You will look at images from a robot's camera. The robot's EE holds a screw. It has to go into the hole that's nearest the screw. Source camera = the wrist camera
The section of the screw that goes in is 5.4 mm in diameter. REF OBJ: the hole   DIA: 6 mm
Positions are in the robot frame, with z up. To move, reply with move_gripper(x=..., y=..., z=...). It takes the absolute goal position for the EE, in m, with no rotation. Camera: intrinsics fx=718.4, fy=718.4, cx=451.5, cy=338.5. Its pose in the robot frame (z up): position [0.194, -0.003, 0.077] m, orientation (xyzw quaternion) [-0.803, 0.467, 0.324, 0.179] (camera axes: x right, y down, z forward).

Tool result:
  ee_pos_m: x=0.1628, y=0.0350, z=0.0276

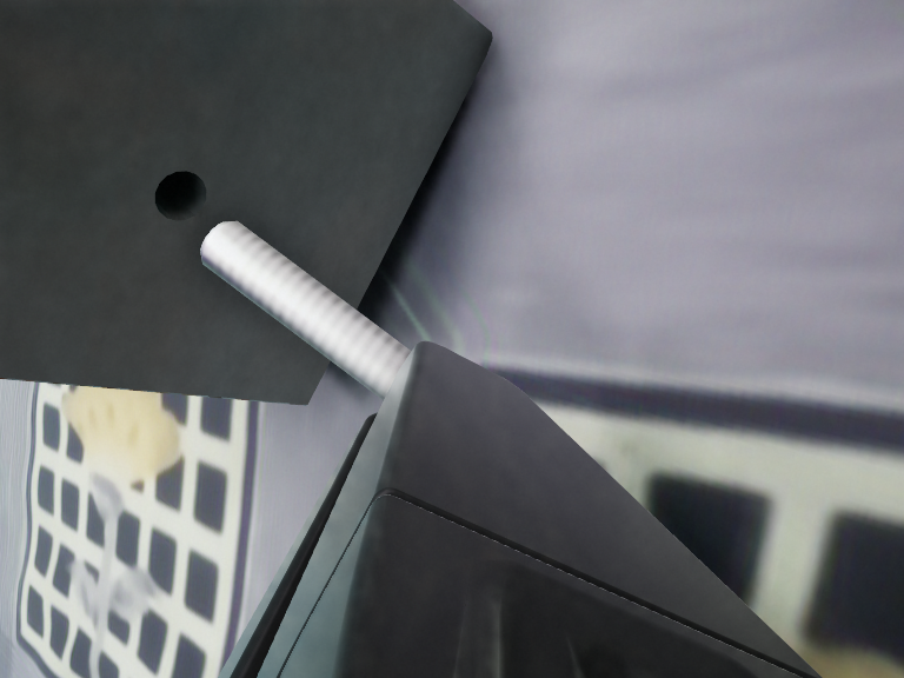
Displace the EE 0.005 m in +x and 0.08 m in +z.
move_gripper(x=0.1678, y=0.0350, z=0.1076)
